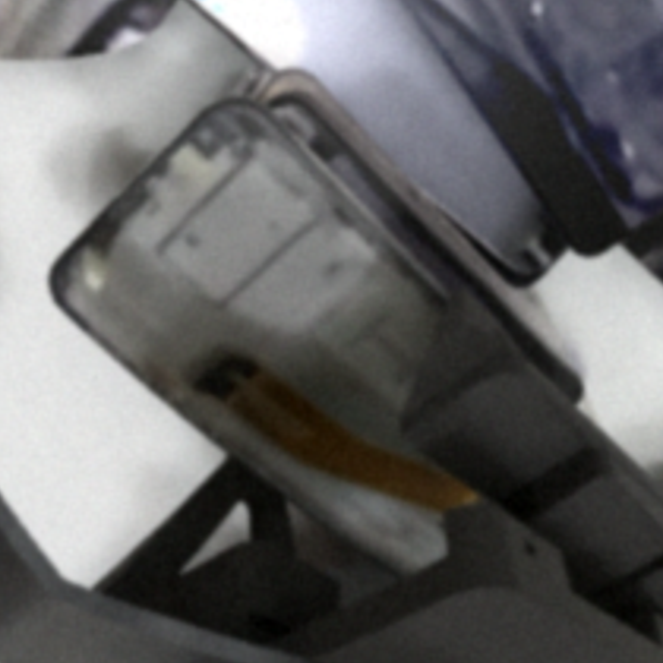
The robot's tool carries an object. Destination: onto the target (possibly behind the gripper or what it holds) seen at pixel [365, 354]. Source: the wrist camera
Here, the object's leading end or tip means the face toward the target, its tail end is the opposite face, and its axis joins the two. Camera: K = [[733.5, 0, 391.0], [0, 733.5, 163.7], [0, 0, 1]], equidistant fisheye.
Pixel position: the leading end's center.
(365, 404)
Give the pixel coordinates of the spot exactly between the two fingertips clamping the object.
(357, 390)
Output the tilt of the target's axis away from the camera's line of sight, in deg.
39°
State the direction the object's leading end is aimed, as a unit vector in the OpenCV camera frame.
[0.02, -0.34, 0.94]
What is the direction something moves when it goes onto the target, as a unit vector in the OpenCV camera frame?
[-0.05, -0.40, 0.91]
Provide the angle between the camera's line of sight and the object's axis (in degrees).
39°
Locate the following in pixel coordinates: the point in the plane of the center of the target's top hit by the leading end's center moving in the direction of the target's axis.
(364, 366)
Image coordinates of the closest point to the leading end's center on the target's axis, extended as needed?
(366, 392)
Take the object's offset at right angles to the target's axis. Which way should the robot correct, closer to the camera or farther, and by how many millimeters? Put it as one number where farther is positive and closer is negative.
-4.2 mm
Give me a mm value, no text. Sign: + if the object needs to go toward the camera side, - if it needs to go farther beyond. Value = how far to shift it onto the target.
4.2
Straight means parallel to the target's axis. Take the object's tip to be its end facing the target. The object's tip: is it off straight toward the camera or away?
Away, by 4°.
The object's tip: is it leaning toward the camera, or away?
away
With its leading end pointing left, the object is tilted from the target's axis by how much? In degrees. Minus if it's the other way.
-4
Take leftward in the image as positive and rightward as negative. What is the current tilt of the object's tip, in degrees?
-4°
